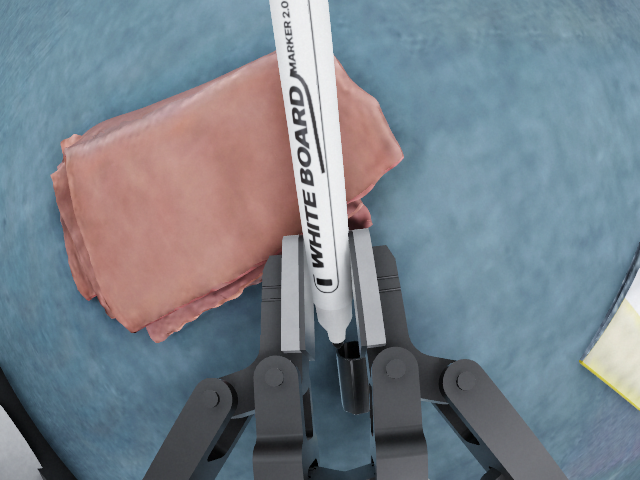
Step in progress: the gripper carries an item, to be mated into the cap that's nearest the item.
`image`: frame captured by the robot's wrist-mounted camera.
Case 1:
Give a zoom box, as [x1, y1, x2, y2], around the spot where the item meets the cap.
[260, 270, 380, 390]
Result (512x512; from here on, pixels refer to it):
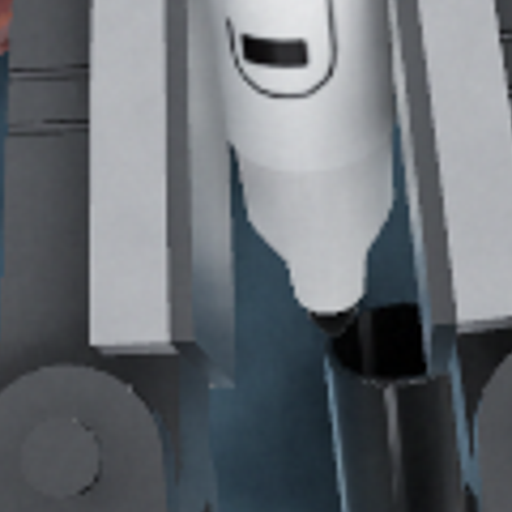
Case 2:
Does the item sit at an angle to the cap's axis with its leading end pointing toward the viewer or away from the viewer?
away
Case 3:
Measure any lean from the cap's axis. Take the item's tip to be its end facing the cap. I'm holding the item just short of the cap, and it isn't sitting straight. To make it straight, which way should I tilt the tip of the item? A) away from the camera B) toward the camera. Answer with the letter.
B
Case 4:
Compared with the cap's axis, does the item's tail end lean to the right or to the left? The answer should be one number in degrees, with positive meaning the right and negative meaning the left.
1
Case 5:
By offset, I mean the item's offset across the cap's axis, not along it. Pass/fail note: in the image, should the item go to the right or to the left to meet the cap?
To the right
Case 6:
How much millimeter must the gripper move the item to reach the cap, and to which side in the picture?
6.1 mm to the right
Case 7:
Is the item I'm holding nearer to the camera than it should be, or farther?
It's nearer than it should be.
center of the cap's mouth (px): [399, 339]
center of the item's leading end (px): [334, 331]
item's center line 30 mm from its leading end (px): [307, 81]
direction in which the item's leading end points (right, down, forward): [0.11, 0.88, 0.46]
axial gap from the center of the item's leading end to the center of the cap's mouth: 3.1 mm
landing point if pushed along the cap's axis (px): [337, 357]
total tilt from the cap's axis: 15°
